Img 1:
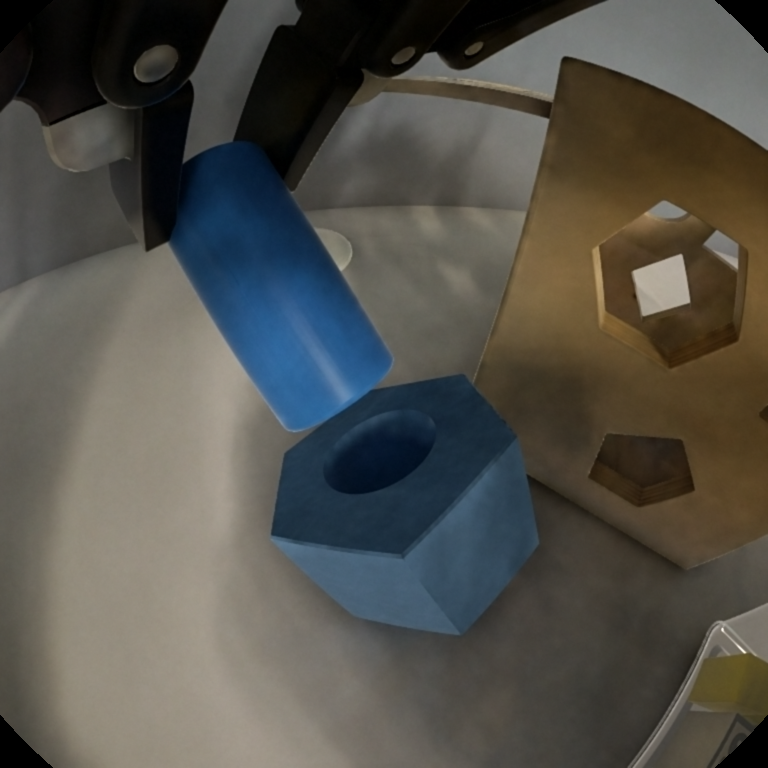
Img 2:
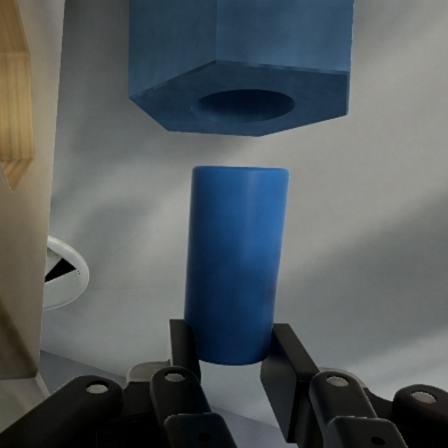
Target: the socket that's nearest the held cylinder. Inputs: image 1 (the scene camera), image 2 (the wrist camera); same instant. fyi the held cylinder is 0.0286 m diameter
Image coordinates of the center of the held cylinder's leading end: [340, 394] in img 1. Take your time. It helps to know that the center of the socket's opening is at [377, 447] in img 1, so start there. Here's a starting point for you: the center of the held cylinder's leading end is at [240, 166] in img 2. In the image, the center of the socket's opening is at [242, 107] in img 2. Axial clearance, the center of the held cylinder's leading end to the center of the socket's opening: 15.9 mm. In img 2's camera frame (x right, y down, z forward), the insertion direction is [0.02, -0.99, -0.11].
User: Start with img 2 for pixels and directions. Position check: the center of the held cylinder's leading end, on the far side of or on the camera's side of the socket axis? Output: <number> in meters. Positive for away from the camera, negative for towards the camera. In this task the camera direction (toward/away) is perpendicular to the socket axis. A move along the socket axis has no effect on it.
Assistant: 0.0023
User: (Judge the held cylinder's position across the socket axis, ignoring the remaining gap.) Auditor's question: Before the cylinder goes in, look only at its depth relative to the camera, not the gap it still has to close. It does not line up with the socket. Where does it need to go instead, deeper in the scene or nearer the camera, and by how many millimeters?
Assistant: Nearer the camera, 2.3 mm
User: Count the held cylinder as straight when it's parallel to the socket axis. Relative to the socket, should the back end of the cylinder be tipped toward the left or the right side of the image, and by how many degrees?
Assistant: Toward the right side, 3 degrees
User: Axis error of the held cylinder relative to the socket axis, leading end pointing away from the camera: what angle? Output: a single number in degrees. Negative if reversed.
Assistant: -12
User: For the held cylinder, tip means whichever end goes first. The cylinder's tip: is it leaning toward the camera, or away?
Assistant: toward
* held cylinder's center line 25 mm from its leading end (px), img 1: [277, 298]
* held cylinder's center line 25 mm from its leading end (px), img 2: [233, 251]
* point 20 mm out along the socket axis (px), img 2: [239, 179]
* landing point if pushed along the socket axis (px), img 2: [242, 110]
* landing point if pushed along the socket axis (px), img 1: [370, 447]
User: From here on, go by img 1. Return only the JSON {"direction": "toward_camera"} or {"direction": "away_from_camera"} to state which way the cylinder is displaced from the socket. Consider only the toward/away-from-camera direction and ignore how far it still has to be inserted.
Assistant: {"direction": "away_from_camera"}
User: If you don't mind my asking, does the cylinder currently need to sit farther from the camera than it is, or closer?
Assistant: closer
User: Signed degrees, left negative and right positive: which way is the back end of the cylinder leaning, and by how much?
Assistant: -5°
